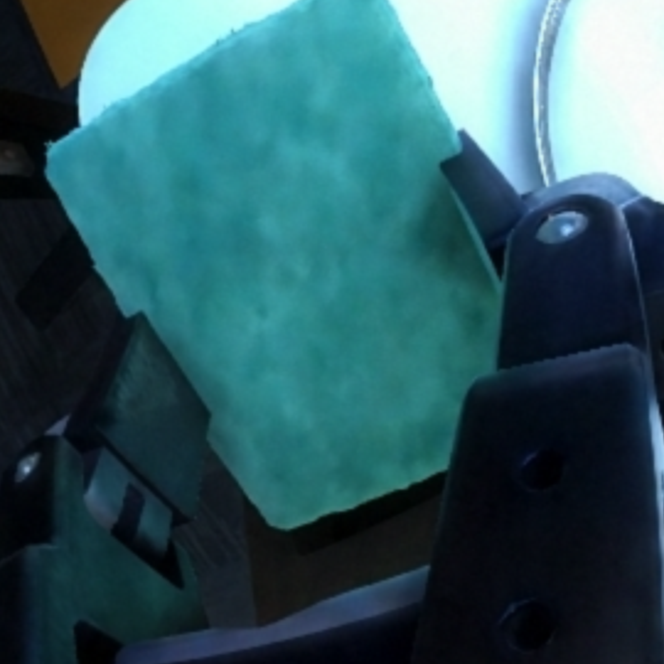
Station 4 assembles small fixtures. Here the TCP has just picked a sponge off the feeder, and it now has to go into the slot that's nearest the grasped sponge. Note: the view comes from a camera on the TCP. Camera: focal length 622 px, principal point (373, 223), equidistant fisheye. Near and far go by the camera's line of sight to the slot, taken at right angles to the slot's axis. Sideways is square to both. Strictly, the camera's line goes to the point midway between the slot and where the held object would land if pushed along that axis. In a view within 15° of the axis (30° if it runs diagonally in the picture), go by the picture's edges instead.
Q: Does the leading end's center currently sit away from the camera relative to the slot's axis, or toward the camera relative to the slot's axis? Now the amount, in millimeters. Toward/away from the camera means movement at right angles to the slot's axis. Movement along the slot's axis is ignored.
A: toward, 4 mm

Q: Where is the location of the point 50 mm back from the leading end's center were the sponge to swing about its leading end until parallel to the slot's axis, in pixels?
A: (264, 298)

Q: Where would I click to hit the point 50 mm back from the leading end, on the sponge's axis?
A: (292, 234)

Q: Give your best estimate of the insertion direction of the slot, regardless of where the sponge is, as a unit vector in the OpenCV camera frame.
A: [0.49, 0.69, 0.53]

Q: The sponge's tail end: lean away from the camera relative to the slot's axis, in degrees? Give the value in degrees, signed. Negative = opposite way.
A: 17

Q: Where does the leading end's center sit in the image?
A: (421, 461)

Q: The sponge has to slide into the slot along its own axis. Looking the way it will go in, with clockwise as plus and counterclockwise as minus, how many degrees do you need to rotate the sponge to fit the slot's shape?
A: -3°

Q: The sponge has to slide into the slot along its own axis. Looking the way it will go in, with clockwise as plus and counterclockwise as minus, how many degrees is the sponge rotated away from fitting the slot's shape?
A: +3°

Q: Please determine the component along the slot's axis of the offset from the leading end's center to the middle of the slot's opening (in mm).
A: 5 mm

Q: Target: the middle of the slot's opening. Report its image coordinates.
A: (422, 457)

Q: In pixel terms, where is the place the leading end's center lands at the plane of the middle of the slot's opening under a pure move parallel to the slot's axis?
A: (431, 471)

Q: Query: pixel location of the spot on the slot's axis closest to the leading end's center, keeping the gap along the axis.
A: (412, 447)
